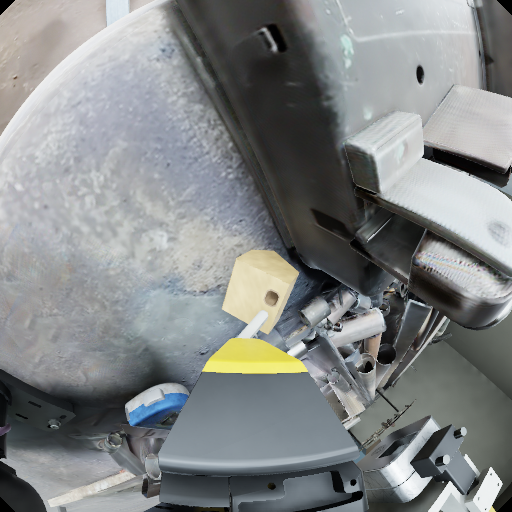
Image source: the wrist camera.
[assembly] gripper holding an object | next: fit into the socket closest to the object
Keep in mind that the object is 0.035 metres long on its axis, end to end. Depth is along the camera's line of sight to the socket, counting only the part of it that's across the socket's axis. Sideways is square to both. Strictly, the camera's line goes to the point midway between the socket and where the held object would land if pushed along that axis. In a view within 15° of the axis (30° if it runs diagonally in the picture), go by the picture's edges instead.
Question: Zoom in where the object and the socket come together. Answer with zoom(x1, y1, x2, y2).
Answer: zoom(210, 260, 310, 360)
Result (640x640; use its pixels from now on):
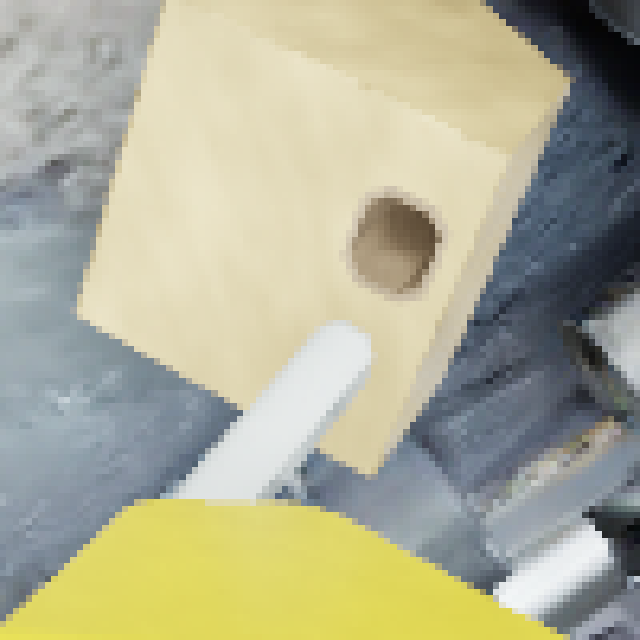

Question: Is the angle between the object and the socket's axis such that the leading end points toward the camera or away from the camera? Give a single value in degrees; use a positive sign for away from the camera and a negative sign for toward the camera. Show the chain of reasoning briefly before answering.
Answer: If it were straight, the object would be seen about 36° from end-on
It's seen about 53° from end-on
Its tail end leans 53 - 36 = 17° away from the camera, so its leading end points toward the camera
Answer: -17

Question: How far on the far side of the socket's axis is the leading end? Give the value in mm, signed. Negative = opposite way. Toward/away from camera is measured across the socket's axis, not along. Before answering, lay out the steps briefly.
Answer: Leading end at (352, 344), socket at (394, 245)
Gap along the axis ≈ 25.0 mm
Pushed straight in, it lands at (446, 232)
Its miss has a component of 44.0 px toward the camera
Scale that way ≈ 8.48 px/mm
Offset = 44.0 / 8.48 = 5.2 mm
Answer: -5.2
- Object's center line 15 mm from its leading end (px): (257, 458)
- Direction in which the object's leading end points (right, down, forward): [0.53, -0.46, 0.71]
